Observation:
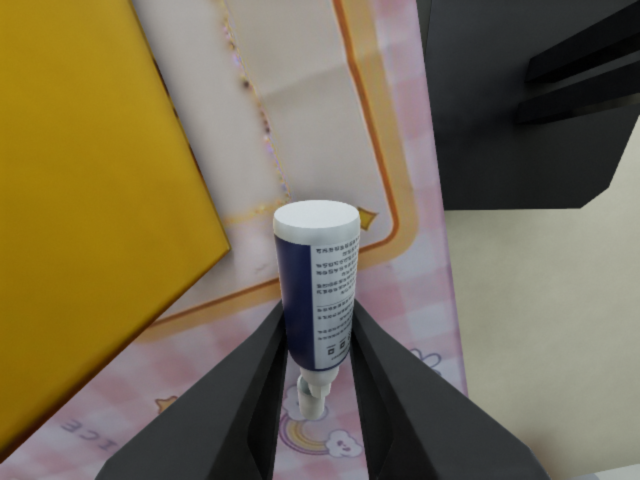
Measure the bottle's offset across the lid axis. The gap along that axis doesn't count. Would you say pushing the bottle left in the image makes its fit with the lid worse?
No
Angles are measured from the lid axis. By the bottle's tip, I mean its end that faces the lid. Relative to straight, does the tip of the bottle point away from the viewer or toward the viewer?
away
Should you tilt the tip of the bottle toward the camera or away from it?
toward
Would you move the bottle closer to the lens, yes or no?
No
